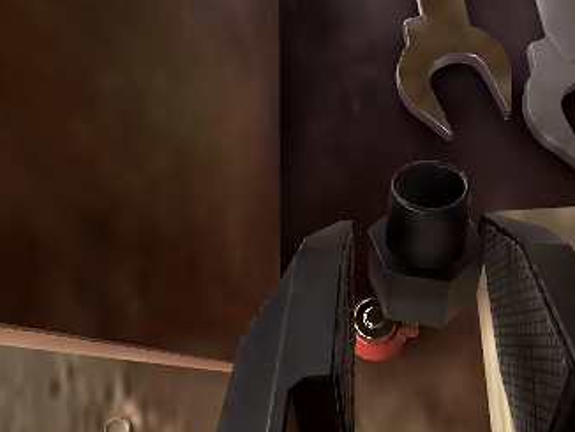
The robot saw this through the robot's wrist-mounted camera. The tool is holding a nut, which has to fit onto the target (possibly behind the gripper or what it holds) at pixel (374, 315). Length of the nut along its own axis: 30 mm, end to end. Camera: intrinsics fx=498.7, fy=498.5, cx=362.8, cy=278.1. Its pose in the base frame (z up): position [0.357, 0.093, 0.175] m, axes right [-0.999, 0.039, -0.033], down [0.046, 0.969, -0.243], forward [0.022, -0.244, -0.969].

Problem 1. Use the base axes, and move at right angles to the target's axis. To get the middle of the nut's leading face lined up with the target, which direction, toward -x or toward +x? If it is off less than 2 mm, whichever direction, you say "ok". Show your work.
Move to the right ≈ -11.0 mm, along [-1.00, 0.04, 0.00]
Move toward the bottom of the picture ≈ 5.3 mm, along [0.04, 1.00, 0.00]
x: -11.0 × -1.0 + 5.3 × 0.04 = 11.2 mm
Answer: +x
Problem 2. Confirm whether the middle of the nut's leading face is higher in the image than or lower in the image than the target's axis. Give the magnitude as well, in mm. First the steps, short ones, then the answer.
Lower end at (421,285), target at (374,315)
Gap along the axis ≈ 9.9 mm
Pushed straight on, it lands at (418,294)
Its miss has a component of 20.8 px toward the top of the picture
Scale that way ≈ 3.94 px/mm
Offset = 20.8 / 3.94 = 5.3 mm
Answer: Higher, 5.3 mm
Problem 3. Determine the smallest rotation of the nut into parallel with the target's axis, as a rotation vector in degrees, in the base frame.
[-26, 1, 0]
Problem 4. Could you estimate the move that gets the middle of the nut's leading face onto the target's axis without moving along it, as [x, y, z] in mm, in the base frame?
[11.2, 4.8, 0.0]
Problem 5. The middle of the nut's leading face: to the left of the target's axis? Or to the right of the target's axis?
Right
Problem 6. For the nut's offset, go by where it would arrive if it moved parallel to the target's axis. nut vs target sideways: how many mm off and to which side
11.0 mm, right
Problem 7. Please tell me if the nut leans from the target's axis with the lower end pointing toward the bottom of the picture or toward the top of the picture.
Down
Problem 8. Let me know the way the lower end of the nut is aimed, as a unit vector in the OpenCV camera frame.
[0.04, 0.64, 0.77]
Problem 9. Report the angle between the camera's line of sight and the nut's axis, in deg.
39°
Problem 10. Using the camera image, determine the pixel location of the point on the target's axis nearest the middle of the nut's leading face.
(374,308)
